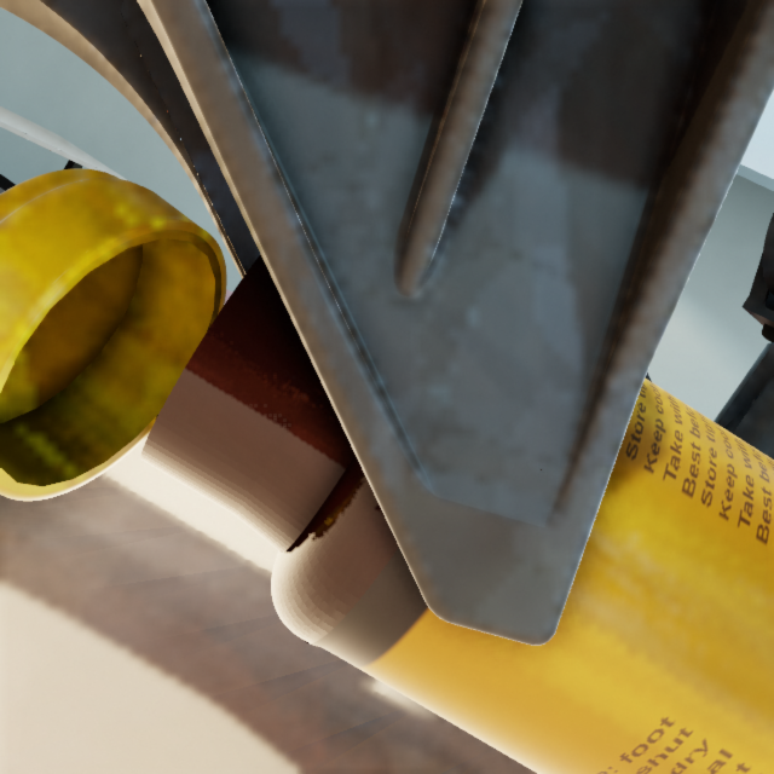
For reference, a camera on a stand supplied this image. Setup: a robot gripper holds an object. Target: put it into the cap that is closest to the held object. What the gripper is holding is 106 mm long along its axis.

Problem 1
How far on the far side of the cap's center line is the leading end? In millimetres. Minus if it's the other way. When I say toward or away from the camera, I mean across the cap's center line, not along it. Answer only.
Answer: 0.5
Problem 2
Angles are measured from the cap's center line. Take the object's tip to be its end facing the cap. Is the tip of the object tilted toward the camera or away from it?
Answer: toward
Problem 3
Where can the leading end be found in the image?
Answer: [215, 344]
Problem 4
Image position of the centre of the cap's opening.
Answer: [115, 366]
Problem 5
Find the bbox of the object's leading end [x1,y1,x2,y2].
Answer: [140, 228, 286, 459]
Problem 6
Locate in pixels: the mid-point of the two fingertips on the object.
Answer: [436, 581]
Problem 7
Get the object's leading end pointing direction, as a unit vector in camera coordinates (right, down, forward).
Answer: [-0.85, -0.53, -0.09]
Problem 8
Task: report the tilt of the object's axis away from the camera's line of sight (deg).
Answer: 84.8°
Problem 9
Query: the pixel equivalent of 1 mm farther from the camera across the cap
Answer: 4.2
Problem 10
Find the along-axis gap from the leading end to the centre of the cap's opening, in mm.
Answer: 8.7 mm
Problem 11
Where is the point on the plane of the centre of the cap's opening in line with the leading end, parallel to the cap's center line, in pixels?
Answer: [163, 307]
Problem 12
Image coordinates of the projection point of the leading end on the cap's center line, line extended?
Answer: [167, 405]
